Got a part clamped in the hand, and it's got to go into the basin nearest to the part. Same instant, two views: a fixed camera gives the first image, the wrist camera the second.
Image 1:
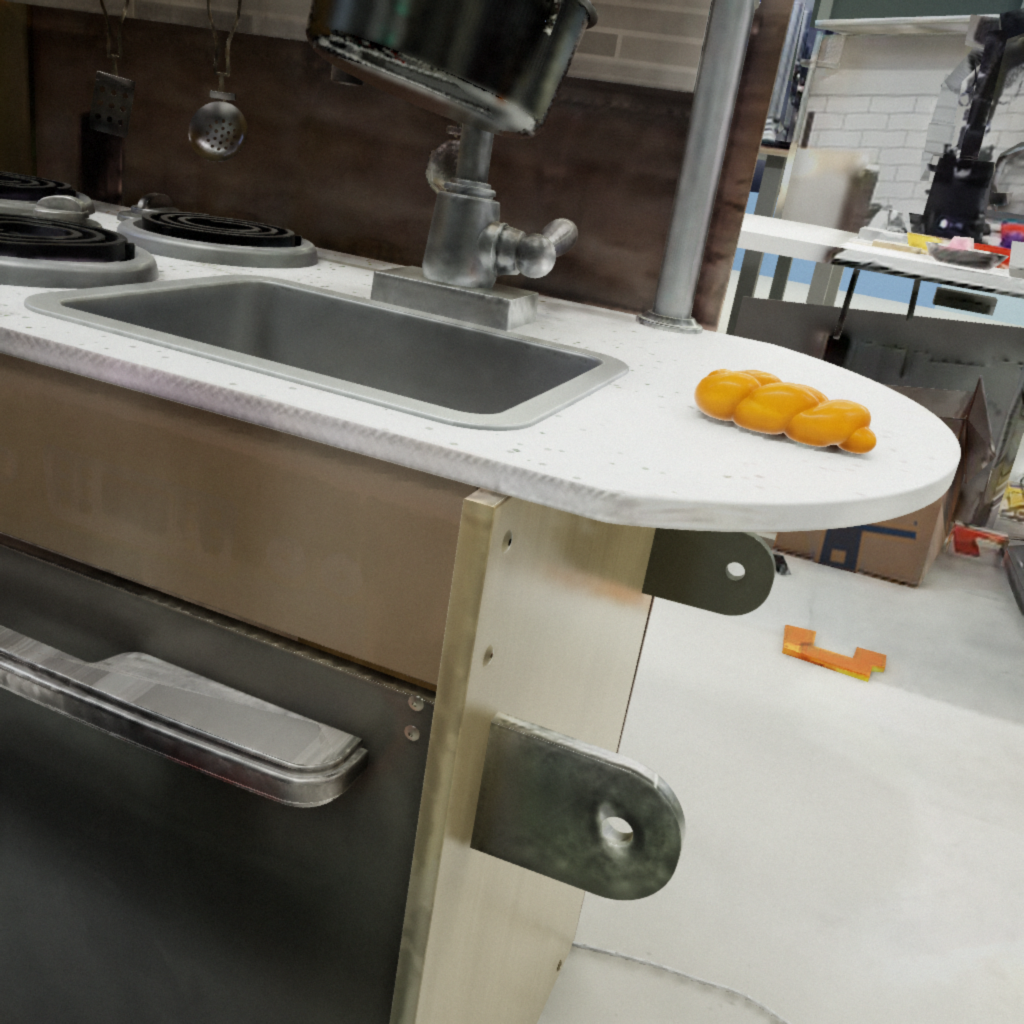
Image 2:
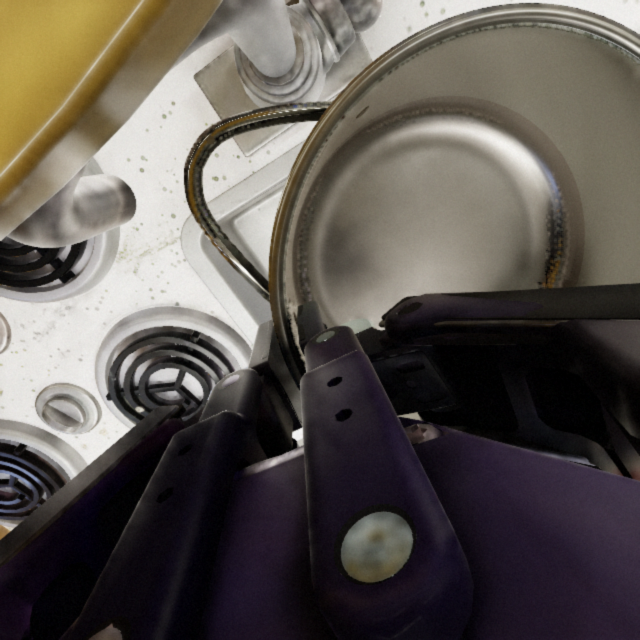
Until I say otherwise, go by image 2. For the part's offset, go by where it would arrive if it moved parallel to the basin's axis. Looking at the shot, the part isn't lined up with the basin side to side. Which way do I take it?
Right
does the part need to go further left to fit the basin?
no
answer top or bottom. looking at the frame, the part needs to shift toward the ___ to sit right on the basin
bottom
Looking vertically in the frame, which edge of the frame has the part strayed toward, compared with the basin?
The top edge
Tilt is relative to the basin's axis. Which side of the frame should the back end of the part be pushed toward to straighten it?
Left
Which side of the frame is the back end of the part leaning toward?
Right
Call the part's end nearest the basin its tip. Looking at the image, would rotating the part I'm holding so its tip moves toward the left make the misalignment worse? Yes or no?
Yes
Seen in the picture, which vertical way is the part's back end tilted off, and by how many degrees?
Up, 13°
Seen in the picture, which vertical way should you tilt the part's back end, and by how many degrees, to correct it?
Down, 13°
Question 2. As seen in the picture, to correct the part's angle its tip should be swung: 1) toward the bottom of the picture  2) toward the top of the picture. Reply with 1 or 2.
2
